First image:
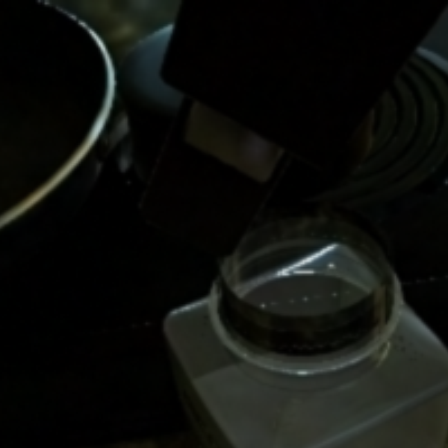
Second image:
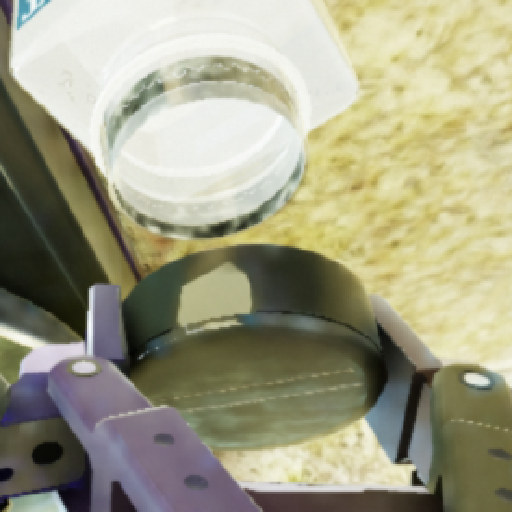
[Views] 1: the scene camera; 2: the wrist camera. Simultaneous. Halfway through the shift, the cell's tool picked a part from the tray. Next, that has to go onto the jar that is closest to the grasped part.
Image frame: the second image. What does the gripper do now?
Swing the part's rear end 4.2 degrees right, pivoting on its leading end. Shift the part 1.1 mm left and 11.4 mm towards the camera. Then slide it straight on.
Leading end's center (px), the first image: [251, 144]
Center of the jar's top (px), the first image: [303, 255]
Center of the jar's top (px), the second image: [208, 175]
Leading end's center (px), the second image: [241, 321]
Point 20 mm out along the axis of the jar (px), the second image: [220, 237]
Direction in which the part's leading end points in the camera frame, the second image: [0.02, -0.80, 0.61]
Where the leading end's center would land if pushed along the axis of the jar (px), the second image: [218, 206]
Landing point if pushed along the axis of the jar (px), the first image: [262, 262]
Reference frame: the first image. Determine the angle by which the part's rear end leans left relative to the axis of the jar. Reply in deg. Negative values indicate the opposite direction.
0.9
